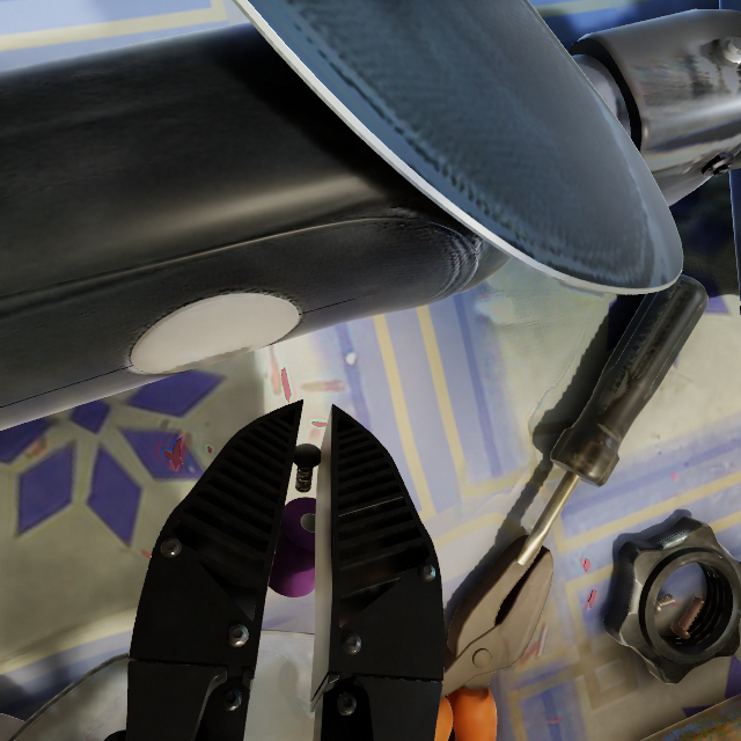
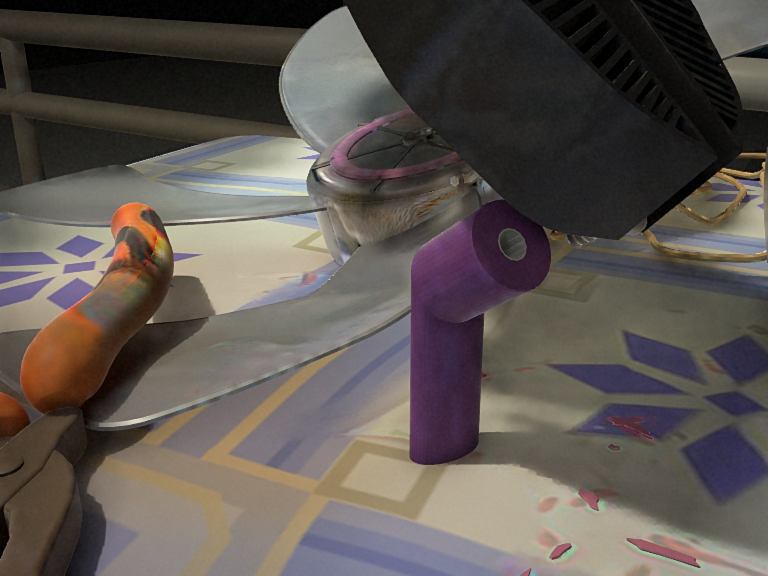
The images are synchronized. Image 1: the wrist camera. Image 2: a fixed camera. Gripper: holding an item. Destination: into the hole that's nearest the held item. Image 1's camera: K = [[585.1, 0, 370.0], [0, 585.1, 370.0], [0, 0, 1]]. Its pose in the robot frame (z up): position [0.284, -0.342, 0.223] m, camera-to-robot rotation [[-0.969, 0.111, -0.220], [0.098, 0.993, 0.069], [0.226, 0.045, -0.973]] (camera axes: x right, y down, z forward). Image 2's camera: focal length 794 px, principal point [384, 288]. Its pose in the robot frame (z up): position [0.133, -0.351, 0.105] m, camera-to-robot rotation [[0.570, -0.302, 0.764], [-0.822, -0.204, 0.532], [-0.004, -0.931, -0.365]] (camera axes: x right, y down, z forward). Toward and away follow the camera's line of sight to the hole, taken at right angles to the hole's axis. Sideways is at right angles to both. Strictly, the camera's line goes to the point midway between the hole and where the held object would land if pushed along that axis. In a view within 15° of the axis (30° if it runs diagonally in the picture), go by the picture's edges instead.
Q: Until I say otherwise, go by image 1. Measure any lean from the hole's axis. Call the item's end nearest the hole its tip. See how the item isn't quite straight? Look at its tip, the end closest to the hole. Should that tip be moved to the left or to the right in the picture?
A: Left
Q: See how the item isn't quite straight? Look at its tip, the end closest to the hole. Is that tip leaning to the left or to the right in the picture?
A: Right
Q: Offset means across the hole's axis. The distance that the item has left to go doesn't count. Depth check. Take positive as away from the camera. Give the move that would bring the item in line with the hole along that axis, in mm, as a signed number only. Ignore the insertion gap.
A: -1.8
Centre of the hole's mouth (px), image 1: [311, 522]
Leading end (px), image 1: [302, 491]
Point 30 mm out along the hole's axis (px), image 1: [343, 451]
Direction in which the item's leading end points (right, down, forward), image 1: [-0.14, 0.81, 0.57]
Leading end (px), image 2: [565, 240]
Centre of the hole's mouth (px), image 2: [512, 244]
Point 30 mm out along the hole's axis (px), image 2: [622, 181]
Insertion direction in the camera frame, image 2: [-0.46, 0.29, 0.84]
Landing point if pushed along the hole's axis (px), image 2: [538, 255]
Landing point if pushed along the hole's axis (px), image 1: [294, 510]
